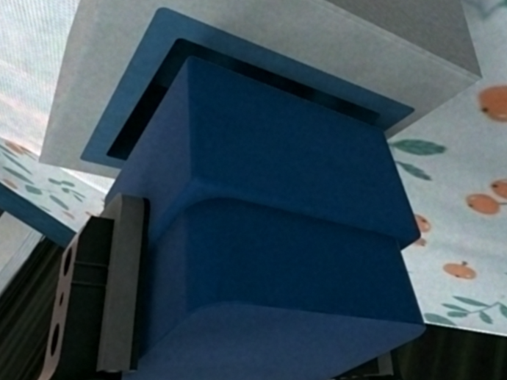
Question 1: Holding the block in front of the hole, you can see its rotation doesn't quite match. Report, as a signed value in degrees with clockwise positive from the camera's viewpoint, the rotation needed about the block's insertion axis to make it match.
-1.7 degrees
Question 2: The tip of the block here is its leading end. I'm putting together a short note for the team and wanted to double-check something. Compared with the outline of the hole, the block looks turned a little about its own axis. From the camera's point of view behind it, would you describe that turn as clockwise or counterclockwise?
Clockwise
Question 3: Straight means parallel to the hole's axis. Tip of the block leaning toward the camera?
No
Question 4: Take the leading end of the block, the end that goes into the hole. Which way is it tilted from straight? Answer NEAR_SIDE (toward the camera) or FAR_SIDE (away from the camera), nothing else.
FAR_SIDE
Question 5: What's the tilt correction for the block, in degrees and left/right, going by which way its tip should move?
5.6° right
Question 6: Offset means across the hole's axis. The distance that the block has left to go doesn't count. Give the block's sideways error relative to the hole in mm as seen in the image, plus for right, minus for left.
+1.4 mm
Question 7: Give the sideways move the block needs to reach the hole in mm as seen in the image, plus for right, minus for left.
-1.4 mm
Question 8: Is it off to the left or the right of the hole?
right
